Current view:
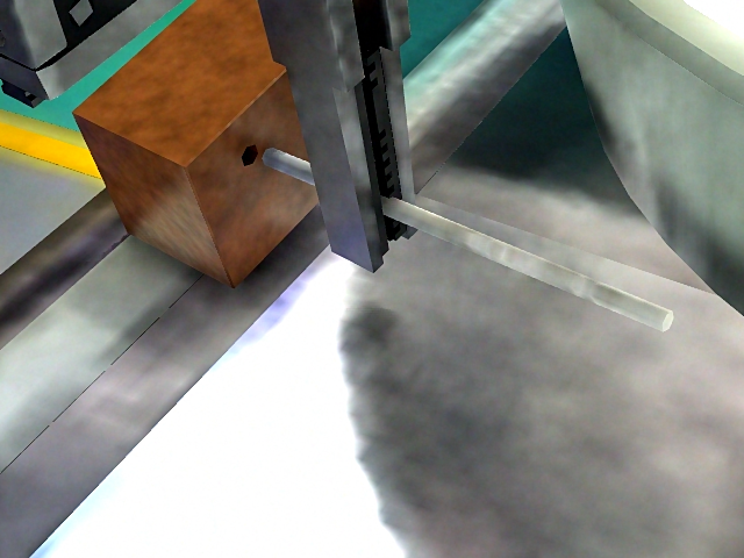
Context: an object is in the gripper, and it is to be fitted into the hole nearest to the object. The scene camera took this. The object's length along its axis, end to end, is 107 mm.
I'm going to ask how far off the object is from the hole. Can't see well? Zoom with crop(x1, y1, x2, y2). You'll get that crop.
crop(210, 90, 340, 220)
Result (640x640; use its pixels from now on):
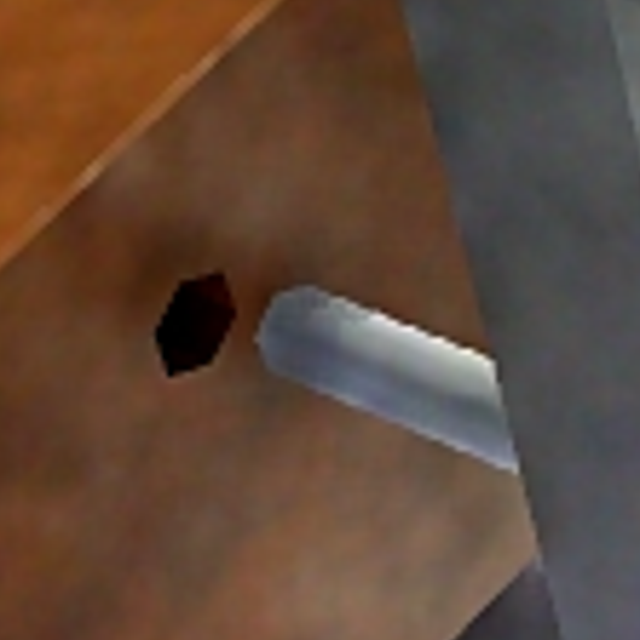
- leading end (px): [288, 327]
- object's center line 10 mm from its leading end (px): [444, 392]

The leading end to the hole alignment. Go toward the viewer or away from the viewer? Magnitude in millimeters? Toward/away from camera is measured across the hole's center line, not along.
6.2 mm toward
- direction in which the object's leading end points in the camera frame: [-0.76, -0.34, 0.56]

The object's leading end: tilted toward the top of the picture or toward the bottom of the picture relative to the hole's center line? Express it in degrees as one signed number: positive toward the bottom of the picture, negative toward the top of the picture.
2

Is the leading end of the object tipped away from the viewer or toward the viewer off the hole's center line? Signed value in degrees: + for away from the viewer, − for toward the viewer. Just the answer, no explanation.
2
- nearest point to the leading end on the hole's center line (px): [199, 326]
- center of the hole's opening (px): [195, 324]
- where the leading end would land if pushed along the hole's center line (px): [283, 325]
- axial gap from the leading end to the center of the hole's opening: 0.3 mm
